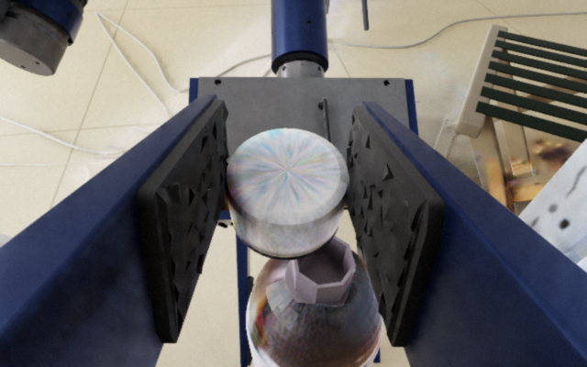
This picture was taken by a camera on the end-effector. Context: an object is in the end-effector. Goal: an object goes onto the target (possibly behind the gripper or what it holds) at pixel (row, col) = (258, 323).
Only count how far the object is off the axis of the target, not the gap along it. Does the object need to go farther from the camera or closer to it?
Farther from the camera, by 12.5 mm.
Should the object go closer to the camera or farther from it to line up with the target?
Farther
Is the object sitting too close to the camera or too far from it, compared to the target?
Too close
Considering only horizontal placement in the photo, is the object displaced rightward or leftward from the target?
It's displaced leftward.
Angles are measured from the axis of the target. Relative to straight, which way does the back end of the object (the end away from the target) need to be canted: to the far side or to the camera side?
Far side
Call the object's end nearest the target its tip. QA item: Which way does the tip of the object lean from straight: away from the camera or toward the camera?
The tip leans 6.2° away from the camera.
